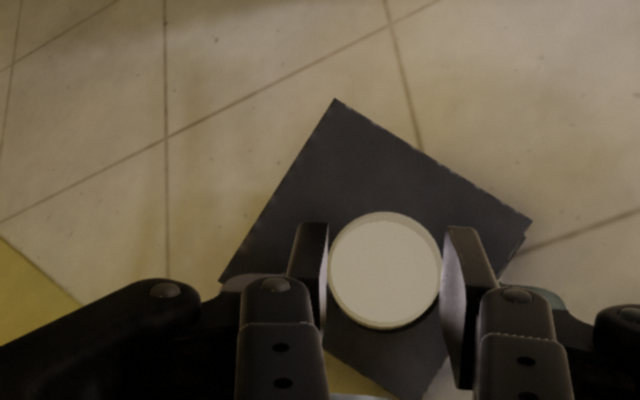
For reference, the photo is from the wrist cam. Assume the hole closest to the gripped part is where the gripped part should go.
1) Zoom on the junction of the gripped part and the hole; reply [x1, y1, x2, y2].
[280, 140, 540, 400]
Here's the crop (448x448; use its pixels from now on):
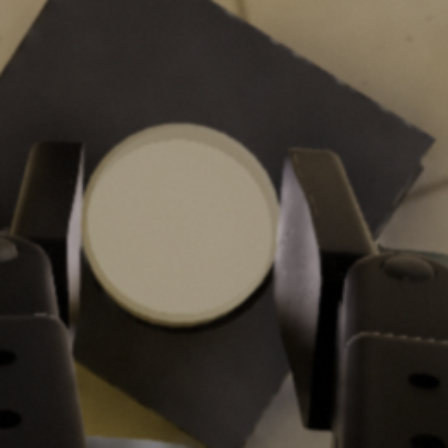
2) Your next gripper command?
Tilt the gripped part's rear end 9 degrees down in the image, pivoting on its leading end. Then push it straight in.
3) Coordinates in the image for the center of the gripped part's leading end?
[177, 231]
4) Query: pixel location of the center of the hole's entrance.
[181, 231]
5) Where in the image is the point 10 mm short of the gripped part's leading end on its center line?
[179, 223]
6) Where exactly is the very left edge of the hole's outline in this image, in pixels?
[80, 231]
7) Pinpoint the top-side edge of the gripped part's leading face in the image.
[176, 139]
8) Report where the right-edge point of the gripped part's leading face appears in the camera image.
[272, 231]
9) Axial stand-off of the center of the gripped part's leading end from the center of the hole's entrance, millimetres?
Unclear from nearly end-on: roughly 0 to 13 mm. A side view would help.
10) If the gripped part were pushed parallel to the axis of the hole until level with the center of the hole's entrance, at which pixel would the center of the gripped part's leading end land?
[176, 230]
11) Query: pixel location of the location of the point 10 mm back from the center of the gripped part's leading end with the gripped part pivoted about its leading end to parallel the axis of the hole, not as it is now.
[180, 234]
